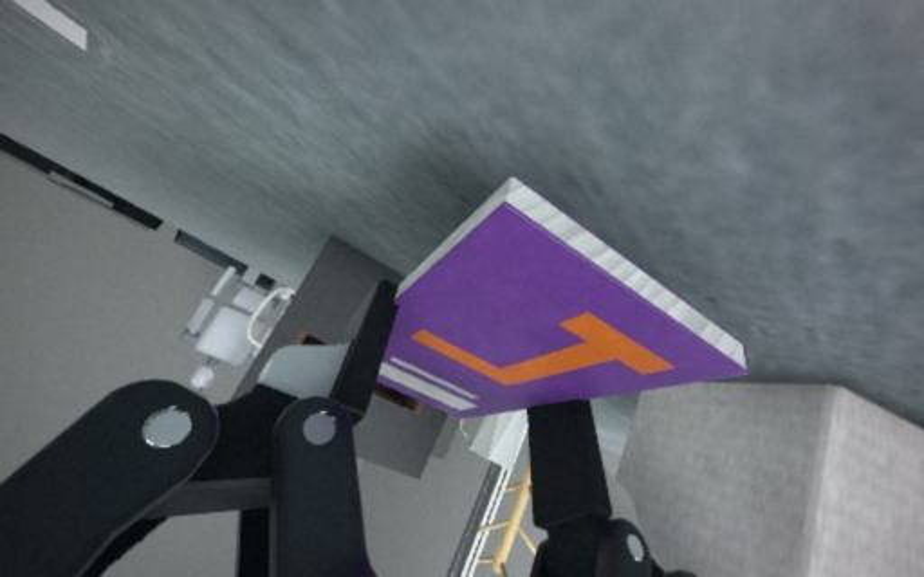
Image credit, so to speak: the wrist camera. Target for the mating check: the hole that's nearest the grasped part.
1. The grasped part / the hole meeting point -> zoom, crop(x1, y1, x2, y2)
crop(250, 7, 820, 577)
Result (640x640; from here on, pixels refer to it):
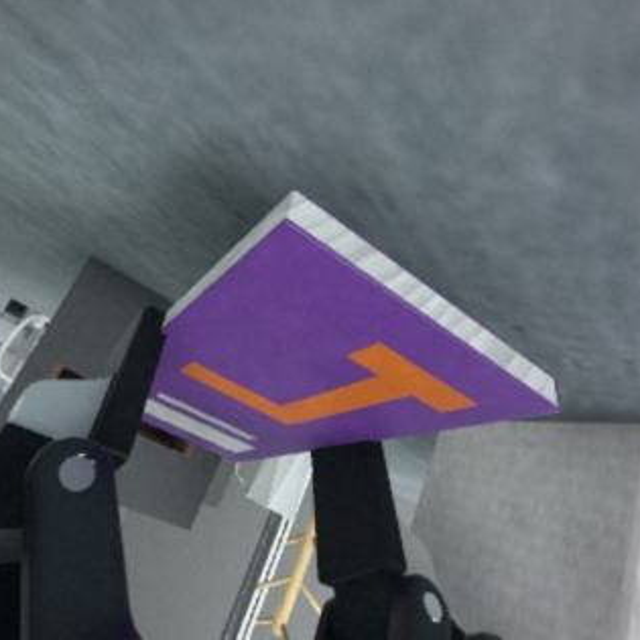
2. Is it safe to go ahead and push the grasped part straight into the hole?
Not yet. Swing the grasped part's tail end 6° left and 17° toward the bottom of the picture, pivoting on its leading end. Move the grasped part 7.4 mm left. Then push it straight in.
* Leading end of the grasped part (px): (171, 423)
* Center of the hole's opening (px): (126, 413)
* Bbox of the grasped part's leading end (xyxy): [87, 378, 242, 463]
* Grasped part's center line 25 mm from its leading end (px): (201, 411)
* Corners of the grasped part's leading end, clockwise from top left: (96, 378), (242, 445), (238, 463), (87, 396)
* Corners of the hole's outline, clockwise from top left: (63, 367), (196, 429), (184, 455), (47, 394)
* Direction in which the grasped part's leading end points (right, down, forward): [-0.51, 0.36, 0.78]
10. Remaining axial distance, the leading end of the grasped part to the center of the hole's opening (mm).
Unclear from nearly end-on: about 26 to 47 mm. A look from the side would help.
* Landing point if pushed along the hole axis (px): (143, 408)
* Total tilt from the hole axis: 18°
